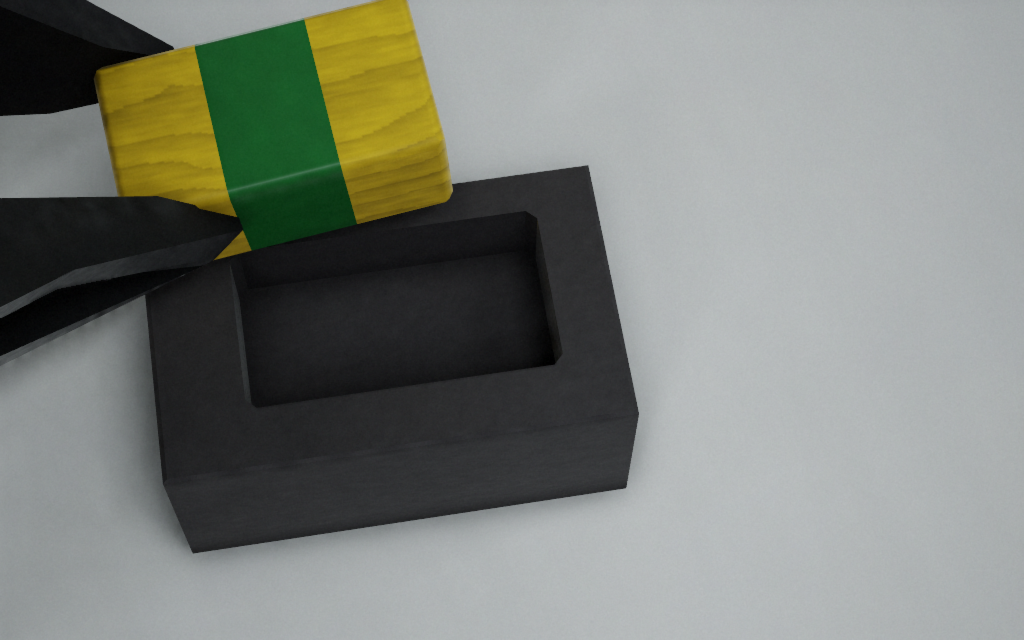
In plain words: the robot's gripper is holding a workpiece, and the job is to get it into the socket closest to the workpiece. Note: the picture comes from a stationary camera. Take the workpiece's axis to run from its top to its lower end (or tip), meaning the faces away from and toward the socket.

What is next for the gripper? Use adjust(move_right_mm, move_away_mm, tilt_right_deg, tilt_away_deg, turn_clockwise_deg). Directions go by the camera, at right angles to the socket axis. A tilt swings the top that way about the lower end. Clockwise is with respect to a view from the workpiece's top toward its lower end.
adjust(12.6, -23.2, 3, 5, 5)
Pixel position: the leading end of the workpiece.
[287, 166]
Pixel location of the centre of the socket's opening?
[394, 307]
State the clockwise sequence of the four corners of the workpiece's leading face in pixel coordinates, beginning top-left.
[122, 130], [416, 57], [456, 203], [154, 279]
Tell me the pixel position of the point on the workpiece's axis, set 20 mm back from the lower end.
[268, 109]
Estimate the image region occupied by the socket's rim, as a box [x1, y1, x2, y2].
[228, 209, 564, 409]
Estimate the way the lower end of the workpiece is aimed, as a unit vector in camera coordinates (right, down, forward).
[0.03, 0.33, 0.94]
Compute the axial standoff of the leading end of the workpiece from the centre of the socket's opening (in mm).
5.3 mm
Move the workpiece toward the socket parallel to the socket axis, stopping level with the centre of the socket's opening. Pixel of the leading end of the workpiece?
[291, 183]
